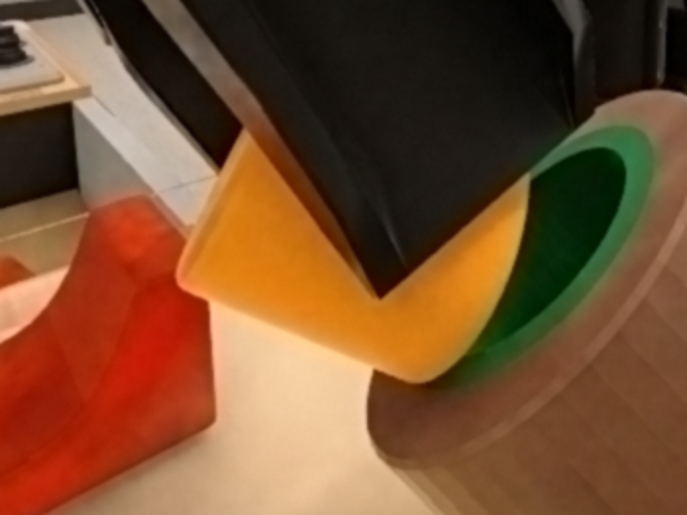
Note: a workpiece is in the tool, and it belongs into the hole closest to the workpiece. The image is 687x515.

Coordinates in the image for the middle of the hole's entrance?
(523, 244)
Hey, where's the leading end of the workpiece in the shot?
(462, 247)
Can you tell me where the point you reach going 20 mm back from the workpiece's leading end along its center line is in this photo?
(285, 167)
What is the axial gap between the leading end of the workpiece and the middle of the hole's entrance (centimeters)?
0.48 cm
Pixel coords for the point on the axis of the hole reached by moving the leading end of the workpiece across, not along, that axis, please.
(492, 211)
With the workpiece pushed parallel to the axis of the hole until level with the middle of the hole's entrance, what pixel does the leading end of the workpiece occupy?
(494, 281)
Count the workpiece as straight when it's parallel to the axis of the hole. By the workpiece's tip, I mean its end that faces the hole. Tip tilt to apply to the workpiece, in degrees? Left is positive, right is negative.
+20°
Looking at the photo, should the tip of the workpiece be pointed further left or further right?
It should be pointed further left.
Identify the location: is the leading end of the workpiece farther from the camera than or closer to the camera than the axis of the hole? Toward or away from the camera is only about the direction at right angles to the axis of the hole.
Closer
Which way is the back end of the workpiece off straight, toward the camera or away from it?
Toward the camera, by 6°.
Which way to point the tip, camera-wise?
Toward the camera.
